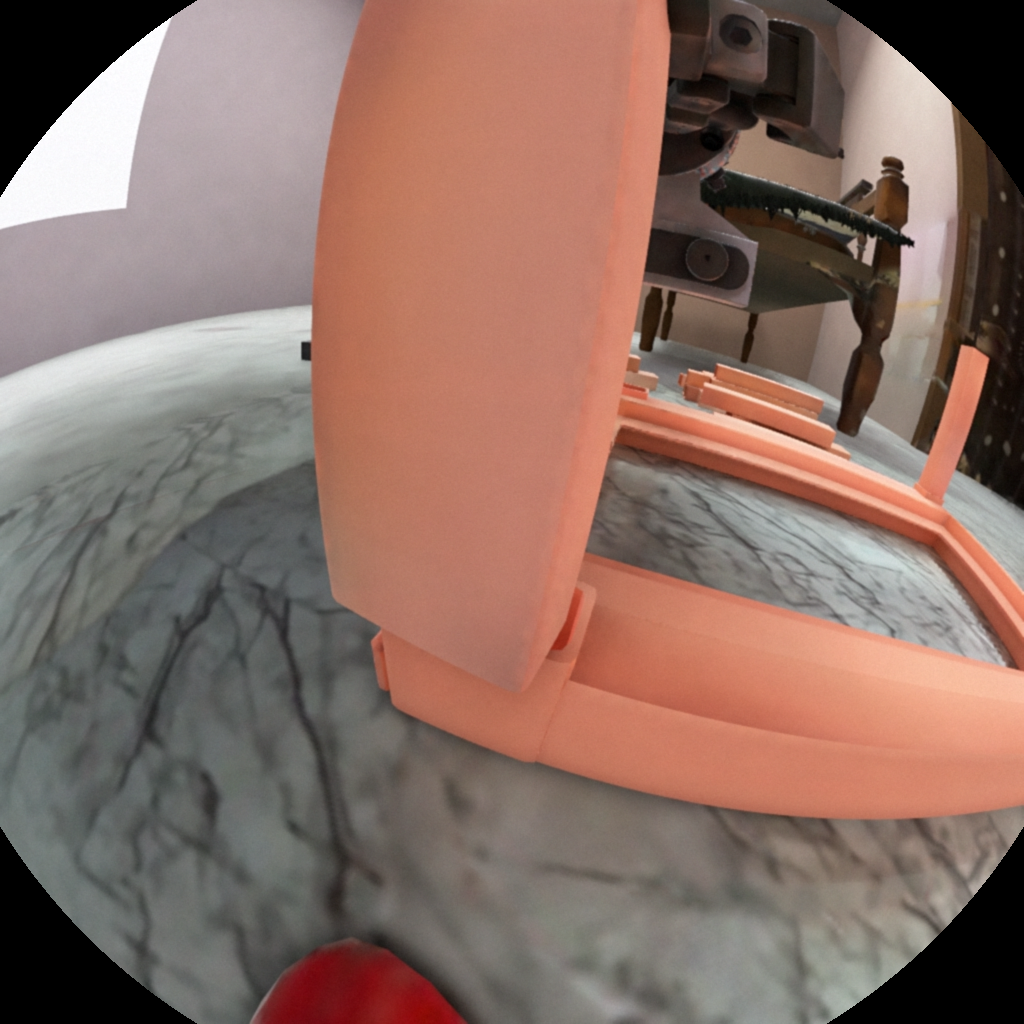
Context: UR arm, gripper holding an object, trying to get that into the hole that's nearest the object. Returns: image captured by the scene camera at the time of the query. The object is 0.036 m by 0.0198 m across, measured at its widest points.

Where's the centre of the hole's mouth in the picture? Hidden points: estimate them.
(490, 591)
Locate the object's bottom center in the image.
(448, 608)
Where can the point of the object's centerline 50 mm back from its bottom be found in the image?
(474, 274)
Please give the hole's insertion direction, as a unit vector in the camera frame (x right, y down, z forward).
[-0.12, 0.86, 0.49]
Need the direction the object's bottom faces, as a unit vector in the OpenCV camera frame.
[-0.12, 0.87, 0.48]
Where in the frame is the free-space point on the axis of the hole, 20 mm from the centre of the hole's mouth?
(500, 504)
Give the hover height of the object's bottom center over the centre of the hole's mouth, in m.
0.0067 m
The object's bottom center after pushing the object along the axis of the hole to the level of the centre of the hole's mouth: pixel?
(447, 635)
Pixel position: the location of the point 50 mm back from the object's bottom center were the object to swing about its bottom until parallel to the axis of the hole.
(471, 273)
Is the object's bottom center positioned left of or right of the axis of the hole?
Left
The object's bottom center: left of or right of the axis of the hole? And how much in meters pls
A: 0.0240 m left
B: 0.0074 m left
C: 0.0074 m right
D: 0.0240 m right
B
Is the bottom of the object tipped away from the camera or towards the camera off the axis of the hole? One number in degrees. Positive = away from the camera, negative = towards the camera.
-1
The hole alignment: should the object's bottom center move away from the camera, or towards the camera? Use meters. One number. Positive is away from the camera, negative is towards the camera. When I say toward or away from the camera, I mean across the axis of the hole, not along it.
+0.0129
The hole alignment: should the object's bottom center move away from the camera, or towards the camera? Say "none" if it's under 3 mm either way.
Away
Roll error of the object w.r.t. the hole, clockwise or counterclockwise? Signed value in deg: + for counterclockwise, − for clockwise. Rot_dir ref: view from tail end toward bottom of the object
-5
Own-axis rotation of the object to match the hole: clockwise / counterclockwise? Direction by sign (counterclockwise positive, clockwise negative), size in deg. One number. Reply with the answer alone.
+5
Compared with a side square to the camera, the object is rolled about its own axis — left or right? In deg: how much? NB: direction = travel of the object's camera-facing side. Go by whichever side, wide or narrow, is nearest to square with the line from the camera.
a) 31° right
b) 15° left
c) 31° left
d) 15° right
c
